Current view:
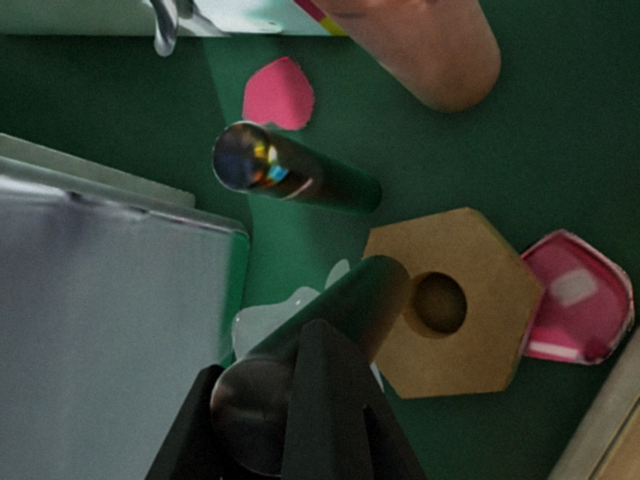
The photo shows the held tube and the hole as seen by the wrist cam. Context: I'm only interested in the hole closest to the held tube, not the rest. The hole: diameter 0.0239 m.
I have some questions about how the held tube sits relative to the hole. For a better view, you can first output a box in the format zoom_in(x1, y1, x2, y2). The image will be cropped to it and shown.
zoom_in(210, 90, 540, 420)
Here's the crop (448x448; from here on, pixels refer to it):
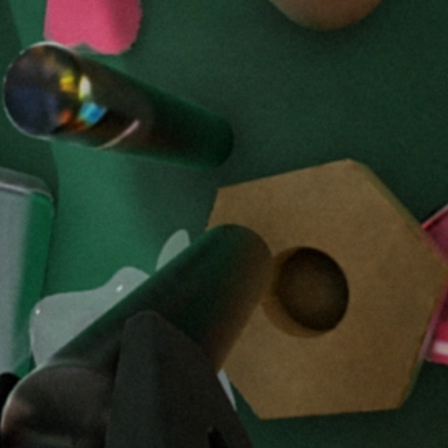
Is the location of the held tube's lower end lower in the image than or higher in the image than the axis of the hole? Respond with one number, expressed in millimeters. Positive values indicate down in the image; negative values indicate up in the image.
-10
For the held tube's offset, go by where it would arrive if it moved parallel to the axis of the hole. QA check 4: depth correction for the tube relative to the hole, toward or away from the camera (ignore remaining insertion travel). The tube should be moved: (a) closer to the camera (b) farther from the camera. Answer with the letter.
a
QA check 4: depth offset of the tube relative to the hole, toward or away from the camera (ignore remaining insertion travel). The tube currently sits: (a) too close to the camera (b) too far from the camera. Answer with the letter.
b
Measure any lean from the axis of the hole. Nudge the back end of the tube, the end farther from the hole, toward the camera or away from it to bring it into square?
Away from it
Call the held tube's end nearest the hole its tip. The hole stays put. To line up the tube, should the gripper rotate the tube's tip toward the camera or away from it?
Rotate the tip 8° toward the camera.
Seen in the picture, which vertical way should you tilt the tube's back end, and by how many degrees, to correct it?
Up, 12°
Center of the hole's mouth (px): (302, 292)
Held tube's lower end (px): (232, 264)
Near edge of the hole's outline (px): (348, 284)
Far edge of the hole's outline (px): (259, 299)
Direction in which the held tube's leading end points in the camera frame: [0.29, -0.14, 0.95]
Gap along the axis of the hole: 27 mm
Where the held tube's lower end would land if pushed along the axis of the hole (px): (267, 260)
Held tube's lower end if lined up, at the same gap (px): (270, 301)
